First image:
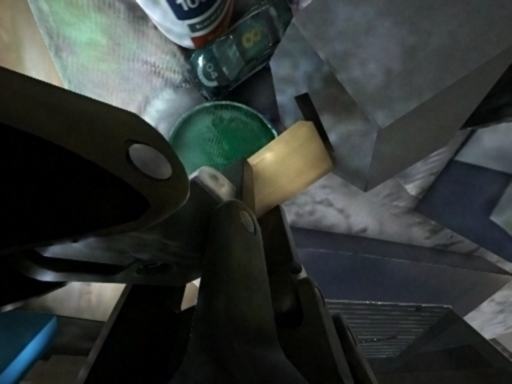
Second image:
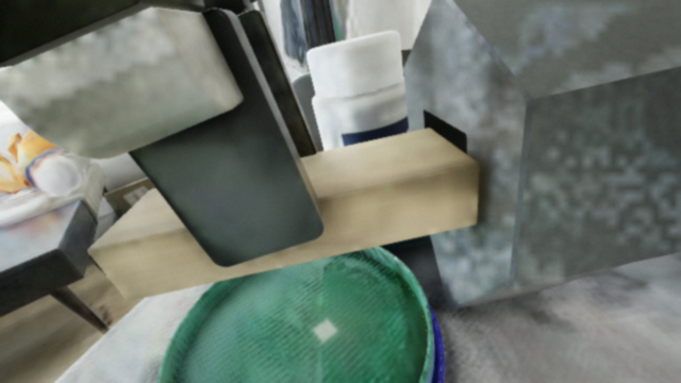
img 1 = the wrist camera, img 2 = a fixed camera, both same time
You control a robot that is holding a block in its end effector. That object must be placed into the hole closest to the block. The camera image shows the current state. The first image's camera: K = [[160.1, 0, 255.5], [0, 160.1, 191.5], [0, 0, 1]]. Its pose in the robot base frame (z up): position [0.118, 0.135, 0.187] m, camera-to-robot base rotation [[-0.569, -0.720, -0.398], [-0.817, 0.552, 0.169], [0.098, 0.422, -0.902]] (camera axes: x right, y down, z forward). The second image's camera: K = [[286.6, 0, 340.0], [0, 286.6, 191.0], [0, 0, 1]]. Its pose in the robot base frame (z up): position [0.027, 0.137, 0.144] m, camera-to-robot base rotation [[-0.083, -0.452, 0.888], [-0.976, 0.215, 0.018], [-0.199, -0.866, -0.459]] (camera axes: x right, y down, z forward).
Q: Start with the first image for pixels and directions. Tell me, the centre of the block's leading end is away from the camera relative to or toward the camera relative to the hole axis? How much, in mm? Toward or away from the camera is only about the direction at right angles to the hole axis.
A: Away, 4.7 mm

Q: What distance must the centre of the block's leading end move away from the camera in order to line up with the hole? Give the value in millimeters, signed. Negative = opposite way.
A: -4.7

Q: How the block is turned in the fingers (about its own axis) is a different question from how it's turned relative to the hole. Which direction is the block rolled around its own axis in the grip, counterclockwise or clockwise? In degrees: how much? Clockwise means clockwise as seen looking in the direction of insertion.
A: Counterclockwise, 3°

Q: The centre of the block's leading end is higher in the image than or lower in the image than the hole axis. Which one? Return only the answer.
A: Lower

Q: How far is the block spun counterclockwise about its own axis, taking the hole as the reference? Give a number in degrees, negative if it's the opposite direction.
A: -1

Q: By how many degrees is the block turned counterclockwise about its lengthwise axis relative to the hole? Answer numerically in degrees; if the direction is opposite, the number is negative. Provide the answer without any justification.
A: -1

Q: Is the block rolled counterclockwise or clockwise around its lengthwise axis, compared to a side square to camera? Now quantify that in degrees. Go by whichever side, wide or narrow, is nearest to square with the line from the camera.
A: Clockwise, 24°
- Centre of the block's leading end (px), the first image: (317, 144)
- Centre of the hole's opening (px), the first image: (313, 124)
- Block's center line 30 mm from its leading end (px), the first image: (266, 180)
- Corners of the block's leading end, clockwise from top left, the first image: (299, 119), (312, 120), (336, 169), (321, 160)
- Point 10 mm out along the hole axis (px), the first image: (294, 137)
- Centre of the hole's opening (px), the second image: (442, 149)
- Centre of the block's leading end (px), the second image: (451, 170)
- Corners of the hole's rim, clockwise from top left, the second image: (423, 109), (466, 134), (466, 199), (426, 159)
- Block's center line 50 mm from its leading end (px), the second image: (247, 215)
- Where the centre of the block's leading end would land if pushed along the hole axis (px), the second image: (458, 168)
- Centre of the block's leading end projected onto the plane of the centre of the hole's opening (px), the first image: (320, 141)
